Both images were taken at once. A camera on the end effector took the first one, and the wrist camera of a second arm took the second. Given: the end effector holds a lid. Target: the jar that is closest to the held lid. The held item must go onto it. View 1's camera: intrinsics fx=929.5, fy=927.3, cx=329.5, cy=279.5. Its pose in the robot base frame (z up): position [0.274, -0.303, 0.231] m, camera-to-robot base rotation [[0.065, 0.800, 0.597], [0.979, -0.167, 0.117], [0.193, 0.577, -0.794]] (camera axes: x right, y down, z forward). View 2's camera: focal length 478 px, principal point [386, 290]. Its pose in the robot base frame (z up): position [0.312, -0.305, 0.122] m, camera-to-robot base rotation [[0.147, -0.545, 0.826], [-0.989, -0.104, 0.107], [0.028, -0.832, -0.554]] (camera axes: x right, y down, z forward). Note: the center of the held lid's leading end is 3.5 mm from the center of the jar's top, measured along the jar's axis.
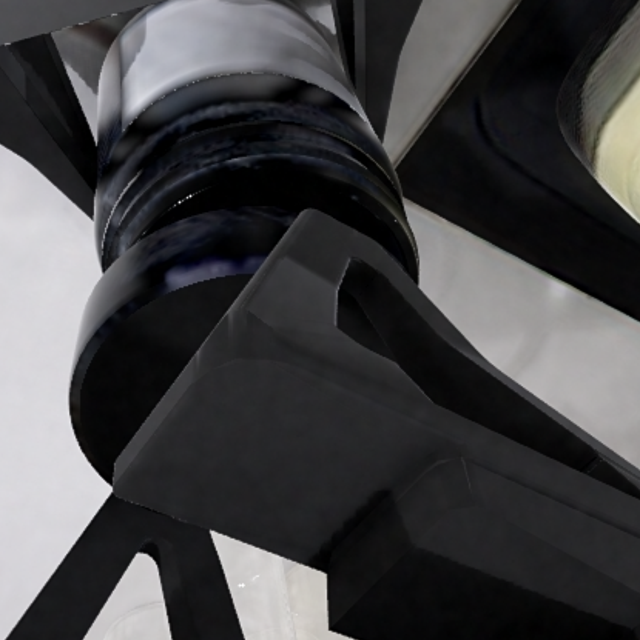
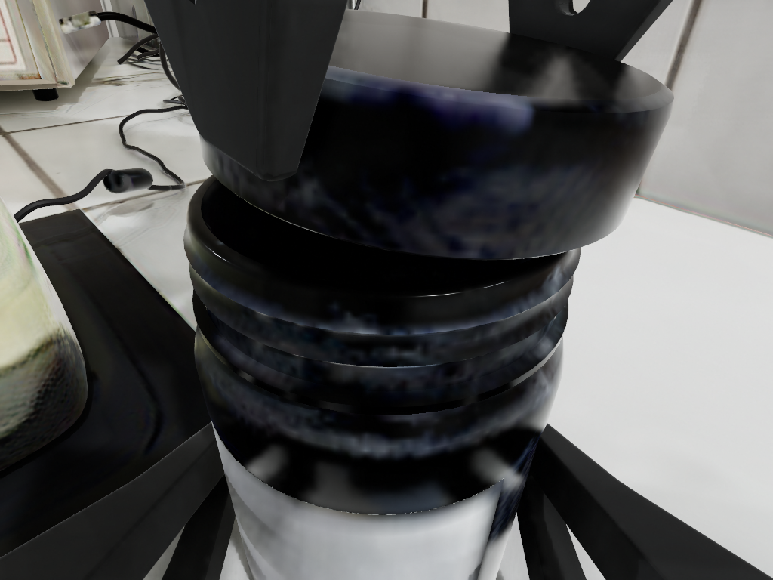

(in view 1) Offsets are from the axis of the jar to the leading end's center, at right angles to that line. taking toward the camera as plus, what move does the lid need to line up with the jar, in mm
+7.2 mm
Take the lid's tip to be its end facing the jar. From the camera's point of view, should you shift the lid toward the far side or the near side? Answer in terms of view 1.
The near side
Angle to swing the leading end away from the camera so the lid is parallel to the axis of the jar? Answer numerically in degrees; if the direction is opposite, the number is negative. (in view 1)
-1
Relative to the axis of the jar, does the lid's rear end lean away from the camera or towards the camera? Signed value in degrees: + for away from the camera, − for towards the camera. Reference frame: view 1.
-1
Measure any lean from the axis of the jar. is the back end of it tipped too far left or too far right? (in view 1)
left
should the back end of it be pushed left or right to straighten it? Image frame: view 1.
right
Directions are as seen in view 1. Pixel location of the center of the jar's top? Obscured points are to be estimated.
[271, 306]
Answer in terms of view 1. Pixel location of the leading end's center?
[256, 351]
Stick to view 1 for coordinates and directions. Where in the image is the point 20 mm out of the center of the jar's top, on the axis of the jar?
[287, 376]
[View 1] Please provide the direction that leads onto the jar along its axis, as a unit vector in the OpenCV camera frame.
[-0.19, -0.58, 0.79]
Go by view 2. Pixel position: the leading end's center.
[415, 155]
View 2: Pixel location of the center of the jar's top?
[383, 191]
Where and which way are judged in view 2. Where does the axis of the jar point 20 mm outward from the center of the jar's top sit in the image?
[387, 46]
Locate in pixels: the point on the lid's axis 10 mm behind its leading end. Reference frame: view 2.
[426, 90]
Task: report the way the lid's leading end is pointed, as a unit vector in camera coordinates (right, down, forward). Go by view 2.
[-0.12, 0.81, 0.57]
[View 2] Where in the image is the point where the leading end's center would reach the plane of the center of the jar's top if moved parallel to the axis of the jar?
[414, 176]
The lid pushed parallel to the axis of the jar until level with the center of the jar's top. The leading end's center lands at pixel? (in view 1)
[253, 340]
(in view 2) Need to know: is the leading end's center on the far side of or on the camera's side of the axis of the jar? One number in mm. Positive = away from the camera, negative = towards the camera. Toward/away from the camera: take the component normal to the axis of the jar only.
7.0
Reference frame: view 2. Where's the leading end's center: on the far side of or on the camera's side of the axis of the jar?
far side
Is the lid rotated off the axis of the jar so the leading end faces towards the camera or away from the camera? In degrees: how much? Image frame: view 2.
1° away
